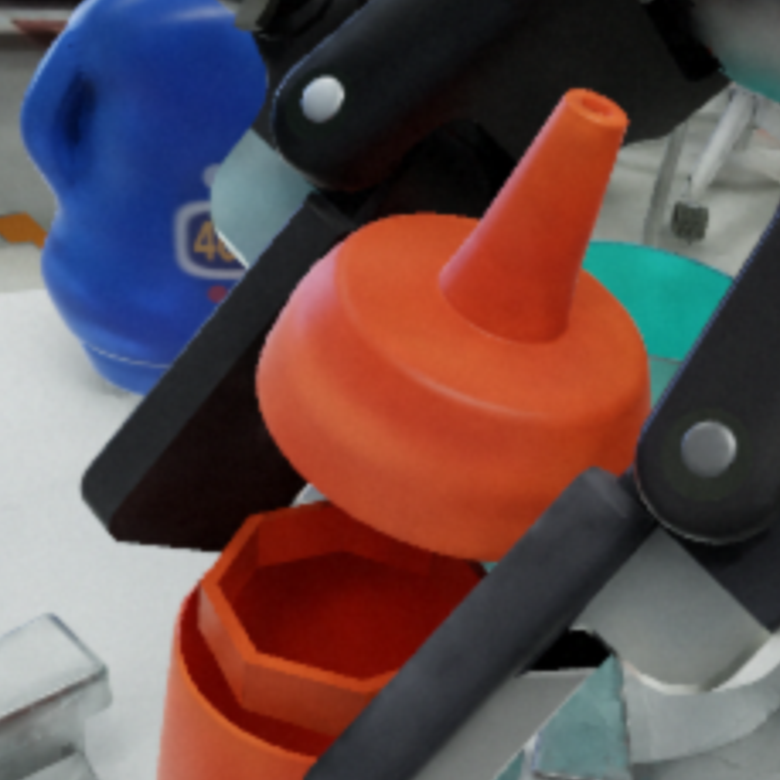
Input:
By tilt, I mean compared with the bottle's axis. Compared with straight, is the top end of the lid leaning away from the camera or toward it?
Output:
Toward
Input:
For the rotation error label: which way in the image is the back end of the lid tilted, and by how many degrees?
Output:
Right, 8.3°
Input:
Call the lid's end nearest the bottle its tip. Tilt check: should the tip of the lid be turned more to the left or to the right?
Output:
right
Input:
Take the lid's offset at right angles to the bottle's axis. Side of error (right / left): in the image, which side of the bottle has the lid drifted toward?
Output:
Right
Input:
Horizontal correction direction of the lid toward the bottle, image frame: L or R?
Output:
L
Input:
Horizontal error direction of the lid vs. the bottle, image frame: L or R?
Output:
R
